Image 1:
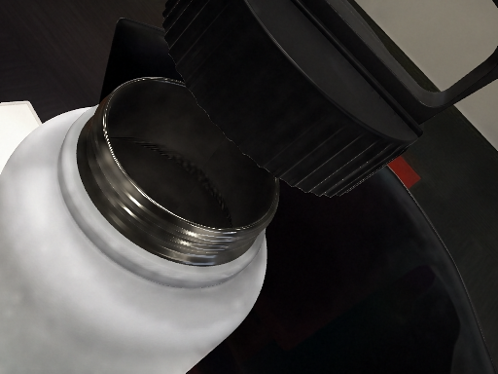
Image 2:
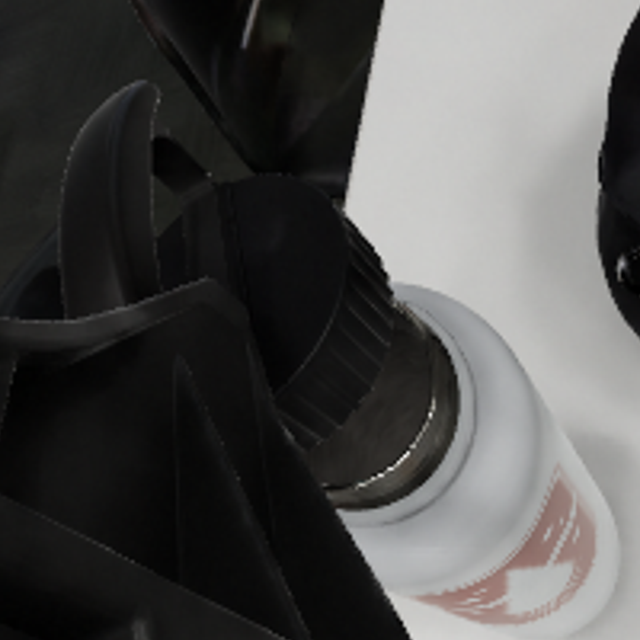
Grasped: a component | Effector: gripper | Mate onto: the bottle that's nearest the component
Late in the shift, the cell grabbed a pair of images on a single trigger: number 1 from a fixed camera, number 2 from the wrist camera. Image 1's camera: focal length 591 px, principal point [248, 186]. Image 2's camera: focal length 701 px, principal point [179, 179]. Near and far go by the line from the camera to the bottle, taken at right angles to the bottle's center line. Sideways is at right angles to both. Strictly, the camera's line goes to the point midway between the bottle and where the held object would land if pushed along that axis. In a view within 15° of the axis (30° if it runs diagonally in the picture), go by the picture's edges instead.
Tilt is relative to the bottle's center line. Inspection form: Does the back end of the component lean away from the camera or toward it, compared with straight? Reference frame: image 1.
The back end leans 5.4° away from the camera.

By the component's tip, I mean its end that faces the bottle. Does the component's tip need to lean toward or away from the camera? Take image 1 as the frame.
It needs to lean away from the camera.

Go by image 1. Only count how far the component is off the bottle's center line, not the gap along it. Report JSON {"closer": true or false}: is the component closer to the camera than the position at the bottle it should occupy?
{"closer": false}

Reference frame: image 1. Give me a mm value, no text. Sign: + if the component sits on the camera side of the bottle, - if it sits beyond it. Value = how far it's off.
-3.7

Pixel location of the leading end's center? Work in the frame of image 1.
[268, 90]

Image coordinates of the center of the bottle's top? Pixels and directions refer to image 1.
[197, 148]

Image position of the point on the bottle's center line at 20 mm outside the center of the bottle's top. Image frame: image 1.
[233, 100]

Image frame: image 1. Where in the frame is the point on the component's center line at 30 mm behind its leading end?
[351, 9]

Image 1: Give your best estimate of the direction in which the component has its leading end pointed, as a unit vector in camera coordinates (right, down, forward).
[-0.65, 0.56, 0.52]

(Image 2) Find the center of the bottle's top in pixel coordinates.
[331, 381]

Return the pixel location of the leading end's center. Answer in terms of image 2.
[271, 332]

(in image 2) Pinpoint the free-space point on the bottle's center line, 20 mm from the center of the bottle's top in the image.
[300, 355]

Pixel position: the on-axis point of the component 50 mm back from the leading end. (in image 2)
[145, 232]

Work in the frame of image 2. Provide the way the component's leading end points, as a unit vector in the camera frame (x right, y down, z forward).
[0.62, 0.56, 0.54]

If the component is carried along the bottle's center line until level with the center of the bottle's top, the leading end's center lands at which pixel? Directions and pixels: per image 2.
[313, 368]

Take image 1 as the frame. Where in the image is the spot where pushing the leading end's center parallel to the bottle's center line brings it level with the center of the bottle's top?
[217, 153]
